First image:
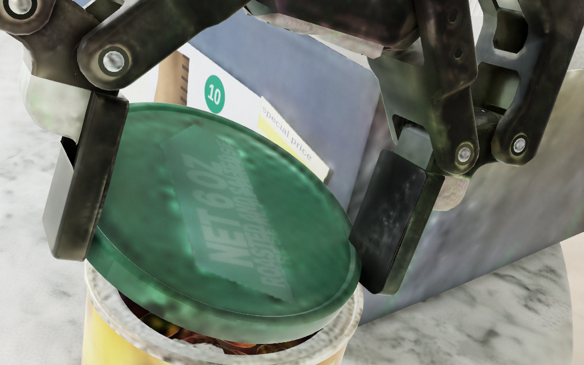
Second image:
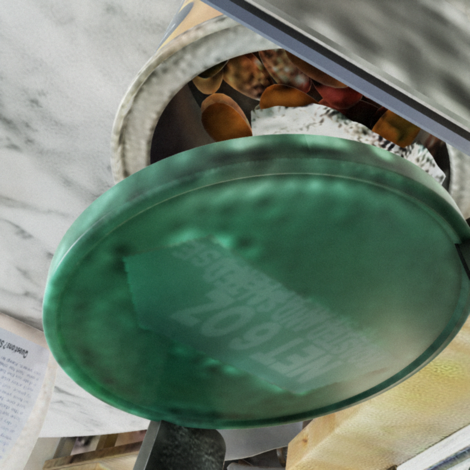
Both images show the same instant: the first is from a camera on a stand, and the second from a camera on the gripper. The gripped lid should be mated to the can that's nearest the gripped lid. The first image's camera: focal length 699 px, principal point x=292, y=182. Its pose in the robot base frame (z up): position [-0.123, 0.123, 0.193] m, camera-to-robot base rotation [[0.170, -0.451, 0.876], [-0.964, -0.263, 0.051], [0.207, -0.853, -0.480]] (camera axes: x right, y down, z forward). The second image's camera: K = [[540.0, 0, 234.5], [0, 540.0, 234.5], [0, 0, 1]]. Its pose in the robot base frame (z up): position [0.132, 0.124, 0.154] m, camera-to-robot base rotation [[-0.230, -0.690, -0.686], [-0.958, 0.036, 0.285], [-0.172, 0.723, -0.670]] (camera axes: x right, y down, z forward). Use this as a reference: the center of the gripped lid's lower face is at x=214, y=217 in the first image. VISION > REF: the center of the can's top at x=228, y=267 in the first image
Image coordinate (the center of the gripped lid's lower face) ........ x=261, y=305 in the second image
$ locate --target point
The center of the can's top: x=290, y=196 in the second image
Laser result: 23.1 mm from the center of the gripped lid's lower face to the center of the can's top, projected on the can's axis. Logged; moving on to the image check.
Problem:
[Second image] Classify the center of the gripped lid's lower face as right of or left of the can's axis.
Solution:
Left
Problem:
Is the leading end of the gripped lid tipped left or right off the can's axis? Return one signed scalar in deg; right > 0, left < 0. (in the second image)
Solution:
-15.3
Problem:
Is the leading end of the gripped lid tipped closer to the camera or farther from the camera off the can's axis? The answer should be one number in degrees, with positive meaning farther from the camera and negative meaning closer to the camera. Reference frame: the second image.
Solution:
2.6
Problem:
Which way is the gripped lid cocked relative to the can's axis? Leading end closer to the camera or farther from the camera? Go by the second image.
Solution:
Farther
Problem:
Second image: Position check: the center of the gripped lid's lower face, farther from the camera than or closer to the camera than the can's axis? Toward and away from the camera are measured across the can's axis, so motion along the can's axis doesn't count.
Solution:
Farther
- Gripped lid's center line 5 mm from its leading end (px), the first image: x=221, y=204
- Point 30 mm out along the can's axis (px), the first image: x=245, y=185
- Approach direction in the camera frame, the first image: [-0.21, 0.85, 0.48]
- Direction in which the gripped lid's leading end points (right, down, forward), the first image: [-0.45, 0.74, 0.50]
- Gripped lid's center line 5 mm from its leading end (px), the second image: x=264, y=324
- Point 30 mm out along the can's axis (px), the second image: x=274, y=303
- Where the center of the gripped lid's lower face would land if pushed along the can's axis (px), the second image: x=274, y=228
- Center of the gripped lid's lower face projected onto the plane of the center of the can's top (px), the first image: x=202, y=281
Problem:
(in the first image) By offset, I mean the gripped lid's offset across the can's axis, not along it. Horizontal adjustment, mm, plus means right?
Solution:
6.9 mm
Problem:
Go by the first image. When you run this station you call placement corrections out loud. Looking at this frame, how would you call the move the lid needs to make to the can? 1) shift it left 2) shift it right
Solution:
2
